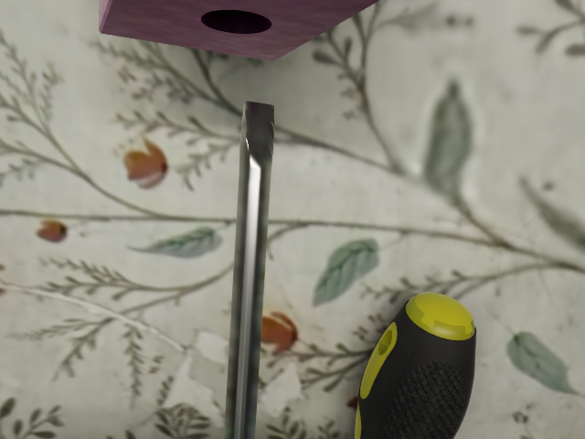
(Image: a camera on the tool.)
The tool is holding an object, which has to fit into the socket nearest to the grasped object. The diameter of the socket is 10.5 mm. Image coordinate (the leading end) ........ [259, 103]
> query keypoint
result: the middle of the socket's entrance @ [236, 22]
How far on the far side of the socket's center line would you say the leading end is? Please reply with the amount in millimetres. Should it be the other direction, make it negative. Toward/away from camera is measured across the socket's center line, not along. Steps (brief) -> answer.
Leading end at [259, 103], socket at [236, 22]
Gap along the axis ≈ 11.6 mm
Pushed straight in, it lands at [262, 25]
Its miss has a component of 1.1 px further from the camera
Scale that way ≈ 2.24 px/mm
Offset = 1.1 / 2.24 = 0.5 mm
Final answer: 0.5

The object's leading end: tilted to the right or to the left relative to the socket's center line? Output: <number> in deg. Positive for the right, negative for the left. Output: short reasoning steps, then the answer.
Leading end at [259, 103]
30 mm back along its center line: [247, 301]
If it were straight, that would be at [252, 301]
The difference has a component of 4.6 px to the left
At about 6.6 px/mm, that's 4.6 / 6.6 = 0.7 mm
Its rear end leans asin(0.7 / 30) = 1° that way, so its leading end points to the right
Final answer: 1

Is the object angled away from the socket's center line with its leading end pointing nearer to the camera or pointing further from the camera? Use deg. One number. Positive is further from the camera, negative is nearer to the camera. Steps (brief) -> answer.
If it were straight, the object would be seen about 80° from end-on
It's seen about 79° from end-on
Its rear end leans 80 - 79 = 1° nearer to the camera, so its leading end points further from the camera
Final answer: 1

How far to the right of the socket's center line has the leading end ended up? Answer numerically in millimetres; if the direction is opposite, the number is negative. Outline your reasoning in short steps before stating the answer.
Leading end at [259, 103], socket at [236, 22]
Gap along the axis ≈ 11.6 mm
Pushed straight in, it lands at [262, 25]
Its miss has a component of 25.5 px to the right
Scale that way ≈ 6.75 px/mm
Offset = 25.5 / 6.75 = 3.8 mm
Final answer: 3.8

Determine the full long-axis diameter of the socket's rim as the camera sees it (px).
71 px

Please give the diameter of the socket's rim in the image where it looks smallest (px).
23 px

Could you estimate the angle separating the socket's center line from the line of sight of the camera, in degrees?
72°
